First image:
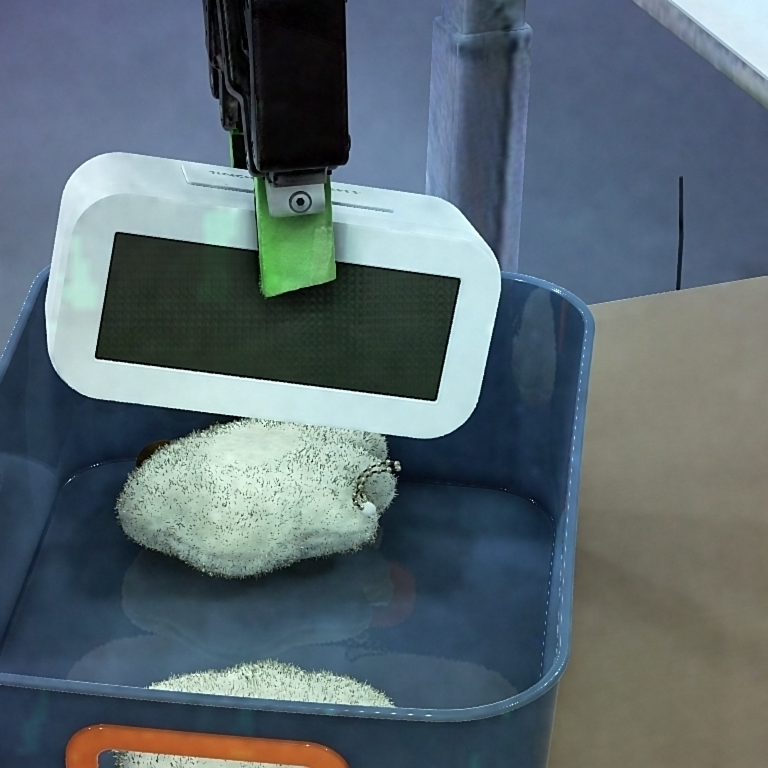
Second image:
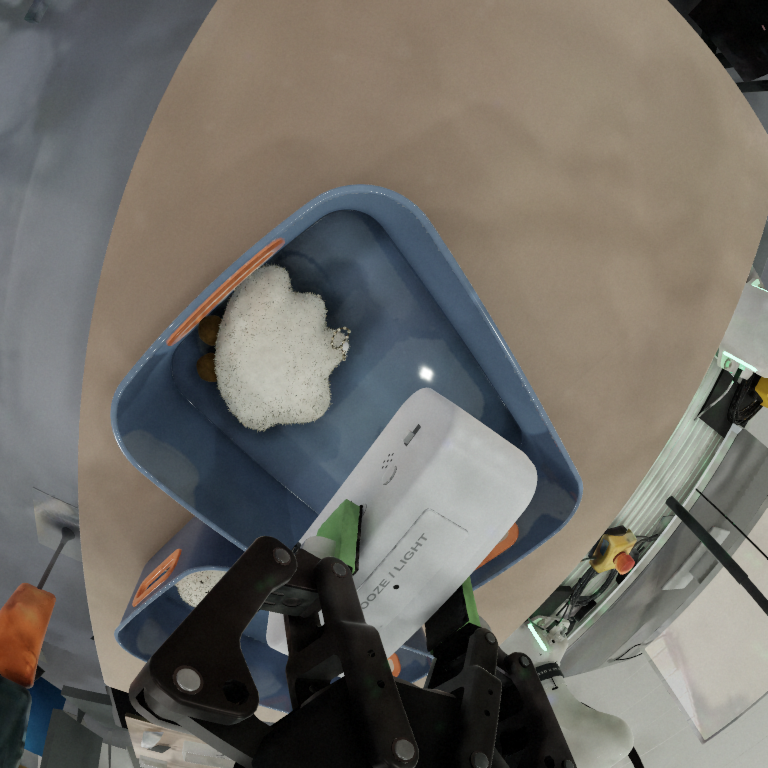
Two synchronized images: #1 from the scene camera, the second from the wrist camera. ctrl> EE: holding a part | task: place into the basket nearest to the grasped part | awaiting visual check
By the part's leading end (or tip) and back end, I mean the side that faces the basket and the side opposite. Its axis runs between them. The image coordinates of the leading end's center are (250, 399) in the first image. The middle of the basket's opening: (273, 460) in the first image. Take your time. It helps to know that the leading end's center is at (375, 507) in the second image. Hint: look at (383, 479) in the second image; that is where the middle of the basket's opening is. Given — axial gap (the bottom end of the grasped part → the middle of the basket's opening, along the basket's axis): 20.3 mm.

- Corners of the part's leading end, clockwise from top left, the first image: (67, 354), (411, 398), (437, 444), (77, 400)
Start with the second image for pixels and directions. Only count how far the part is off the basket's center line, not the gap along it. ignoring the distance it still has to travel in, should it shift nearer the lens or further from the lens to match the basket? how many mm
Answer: nearer the lens, 0.8 mm
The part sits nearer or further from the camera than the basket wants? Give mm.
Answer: Further, 0.8 mm.
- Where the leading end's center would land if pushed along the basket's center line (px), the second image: (369, 484)
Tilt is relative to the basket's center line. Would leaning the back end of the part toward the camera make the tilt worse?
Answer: Yes
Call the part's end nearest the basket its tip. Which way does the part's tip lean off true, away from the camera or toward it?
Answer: Away
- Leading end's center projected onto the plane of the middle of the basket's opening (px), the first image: (250, 454)
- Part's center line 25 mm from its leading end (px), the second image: (382, 530)
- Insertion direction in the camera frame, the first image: [-0.03, 0.88, 0.48]
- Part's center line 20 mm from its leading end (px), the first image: (261, 340)
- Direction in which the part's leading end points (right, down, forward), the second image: [-0.15, -0.16, 0.98]
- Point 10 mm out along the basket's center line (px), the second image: (386, 490)
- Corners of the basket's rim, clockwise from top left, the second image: (93, 418), (375, 156), (588, 501), (388, 630)
